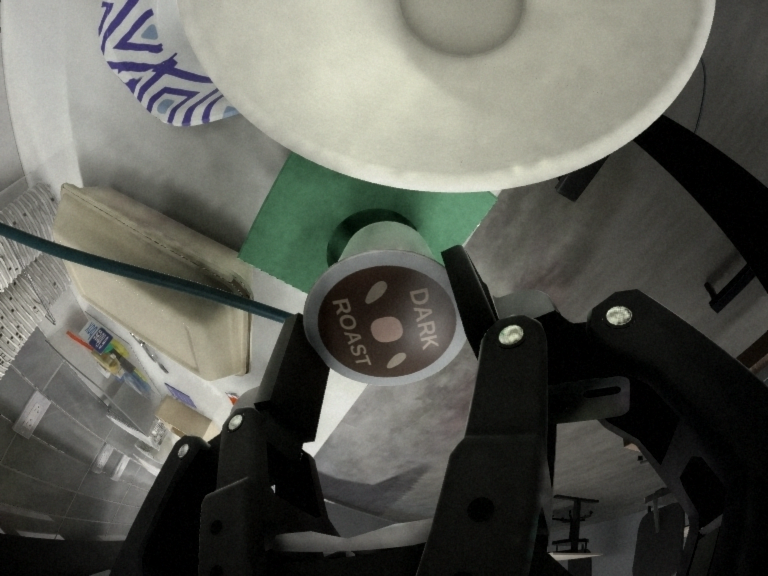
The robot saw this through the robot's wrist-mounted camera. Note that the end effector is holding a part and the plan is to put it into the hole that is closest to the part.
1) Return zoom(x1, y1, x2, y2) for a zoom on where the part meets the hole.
zoom(240, 150, 480, 390)
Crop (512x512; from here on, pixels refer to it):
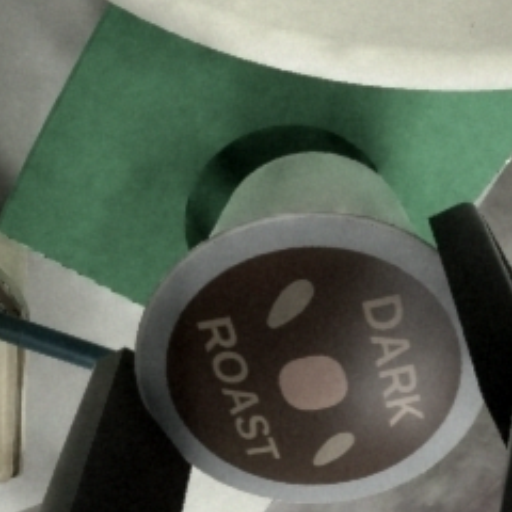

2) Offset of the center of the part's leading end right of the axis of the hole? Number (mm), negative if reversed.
4.3

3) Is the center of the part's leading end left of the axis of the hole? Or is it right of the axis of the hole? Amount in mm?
Right, 4.3 mm

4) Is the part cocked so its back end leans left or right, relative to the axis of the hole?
Left

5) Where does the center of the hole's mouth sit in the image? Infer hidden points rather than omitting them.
(288, 225)

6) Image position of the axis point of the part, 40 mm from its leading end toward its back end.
(312, 362)

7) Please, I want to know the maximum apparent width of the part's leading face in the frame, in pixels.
188 px

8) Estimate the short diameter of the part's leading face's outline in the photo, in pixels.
169 px

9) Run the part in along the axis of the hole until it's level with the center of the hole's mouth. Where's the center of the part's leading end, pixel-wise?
(309, 223)

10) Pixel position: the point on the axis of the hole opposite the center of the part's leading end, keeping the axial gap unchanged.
(291, 242)
